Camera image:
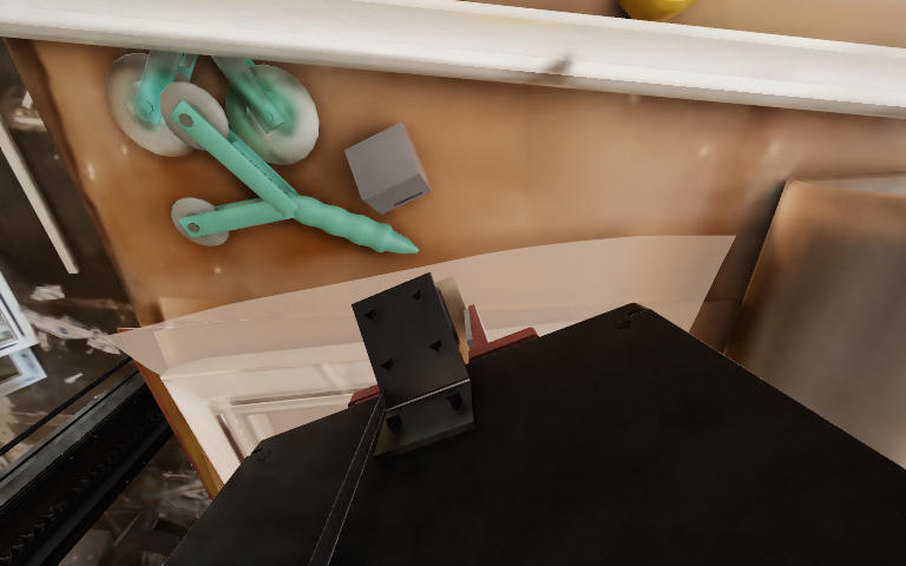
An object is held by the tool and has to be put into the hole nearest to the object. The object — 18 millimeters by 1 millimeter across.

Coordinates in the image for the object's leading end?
(439, 281)
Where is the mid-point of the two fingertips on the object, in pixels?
(456, 327)
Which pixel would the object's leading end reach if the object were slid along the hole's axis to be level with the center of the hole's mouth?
(409, 201)
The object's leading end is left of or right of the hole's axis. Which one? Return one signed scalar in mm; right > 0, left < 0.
0.3
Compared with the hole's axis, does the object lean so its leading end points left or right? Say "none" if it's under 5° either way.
none
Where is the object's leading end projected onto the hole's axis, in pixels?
(438, 280)
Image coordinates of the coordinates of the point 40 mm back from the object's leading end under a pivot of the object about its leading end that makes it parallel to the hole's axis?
(463, 342)
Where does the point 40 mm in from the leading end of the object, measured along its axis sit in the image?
(463, 342)
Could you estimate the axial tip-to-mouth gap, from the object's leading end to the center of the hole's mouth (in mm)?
55.8 mm
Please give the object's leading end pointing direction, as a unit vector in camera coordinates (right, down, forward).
[-0.36, -0.92, 0.14]
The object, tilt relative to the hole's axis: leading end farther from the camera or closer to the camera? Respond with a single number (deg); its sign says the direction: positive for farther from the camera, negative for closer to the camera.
-0.3
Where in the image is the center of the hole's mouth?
(407, 199)
